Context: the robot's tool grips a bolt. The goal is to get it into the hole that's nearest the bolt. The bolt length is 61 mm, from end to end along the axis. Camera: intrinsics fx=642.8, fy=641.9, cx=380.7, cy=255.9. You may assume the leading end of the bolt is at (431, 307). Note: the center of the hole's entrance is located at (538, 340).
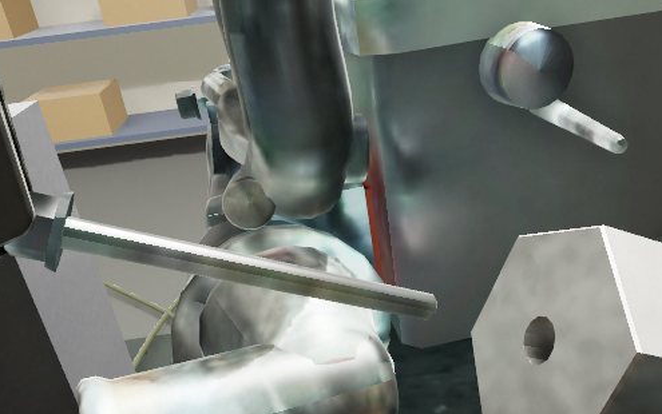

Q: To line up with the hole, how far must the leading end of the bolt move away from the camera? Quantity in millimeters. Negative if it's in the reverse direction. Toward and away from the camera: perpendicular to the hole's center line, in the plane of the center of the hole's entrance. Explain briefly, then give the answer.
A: Leading end at (431, 307), hole at (538, 340)
Gap along the axis ≈ 21.5 mm
Pushed straight in, it lands at (539, 330)
Its miss has a component of 1.1 px farther from the camera
Scale that way ≈ 3.61 px/mm
Offset = 1.1 / 3.61 = 0.3 mm
Answer: -0.3
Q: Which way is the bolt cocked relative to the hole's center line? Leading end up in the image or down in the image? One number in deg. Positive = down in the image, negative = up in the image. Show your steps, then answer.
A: Leading end at (431, 307)
50 mm back along its center line: (100, 239)
If it were straight, that would be at (101, 237)
The difference has a component of 2.7 px down in the image
At about 7.61 px/mm, that's 2.7 / 7.61 = 0.4 mm
Its back end leans asin(0.4 / 50) = 0° that way
Answer: 0
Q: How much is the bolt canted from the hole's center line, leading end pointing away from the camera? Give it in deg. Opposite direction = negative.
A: 0
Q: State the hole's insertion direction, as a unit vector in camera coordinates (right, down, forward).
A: [0.90, 0.22, 0.38]
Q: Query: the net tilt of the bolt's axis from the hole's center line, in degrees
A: 0°
